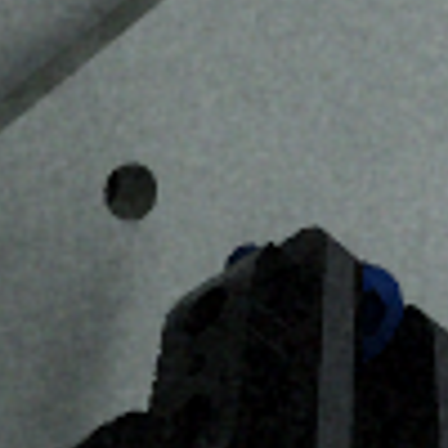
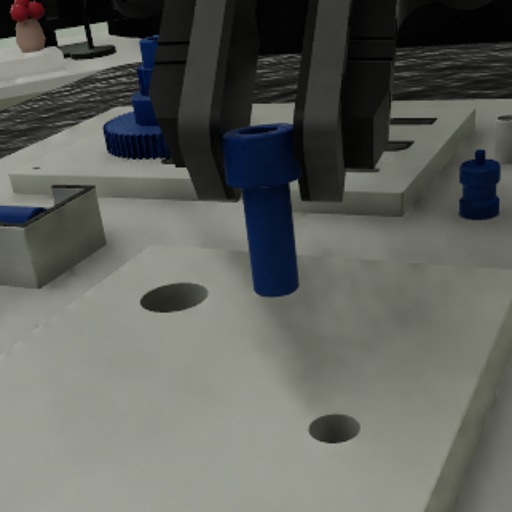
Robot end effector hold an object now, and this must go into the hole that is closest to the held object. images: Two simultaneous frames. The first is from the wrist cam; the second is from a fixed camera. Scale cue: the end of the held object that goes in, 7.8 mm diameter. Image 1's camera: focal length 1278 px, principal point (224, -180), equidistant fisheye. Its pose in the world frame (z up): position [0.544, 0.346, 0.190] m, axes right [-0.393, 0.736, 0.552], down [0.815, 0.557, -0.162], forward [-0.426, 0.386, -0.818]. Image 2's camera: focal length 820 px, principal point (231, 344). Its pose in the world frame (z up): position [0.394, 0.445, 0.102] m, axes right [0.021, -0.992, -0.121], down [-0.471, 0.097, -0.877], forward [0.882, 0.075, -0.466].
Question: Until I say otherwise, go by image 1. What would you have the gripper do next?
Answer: Tilt the object's back end 5.3 degrees toward the top of the picture, pivoting on its leading end. Move the object 7.9 mm toward the top of the picture and 5.9 mm to the near side. Then guide it straight in.
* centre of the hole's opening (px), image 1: (131, 192)
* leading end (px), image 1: (246, 269)
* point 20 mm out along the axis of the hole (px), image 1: (202, 204)
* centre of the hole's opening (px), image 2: (334, 427)
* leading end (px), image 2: (276, 290)
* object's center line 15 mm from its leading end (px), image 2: (267, 203)
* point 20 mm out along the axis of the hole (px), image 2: (326, 327)
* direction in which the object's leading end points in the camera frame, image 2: [0.12, 0.92, 0.38]
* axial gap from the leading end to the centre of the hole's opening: 24.8 mm
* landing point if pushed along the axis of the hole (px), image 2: (289, 412)
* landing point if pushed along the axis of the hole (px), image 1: (153, 248)
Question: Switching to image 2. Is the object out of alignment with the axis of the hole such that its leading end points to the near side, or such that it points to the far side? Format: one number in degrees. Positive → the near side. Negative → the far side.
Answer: +5.3
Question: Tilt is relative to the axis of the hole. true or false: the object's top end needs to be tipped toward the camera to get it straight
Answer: true
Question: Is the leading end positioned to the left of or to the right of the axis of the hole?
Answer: left
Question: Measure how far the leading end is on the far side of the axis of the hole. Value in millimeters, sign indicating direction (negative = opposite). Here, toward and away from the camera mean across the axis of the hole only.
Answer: +6.0
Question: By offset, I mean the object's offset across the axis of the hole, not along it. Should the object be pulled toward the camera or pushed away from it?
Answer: pulled
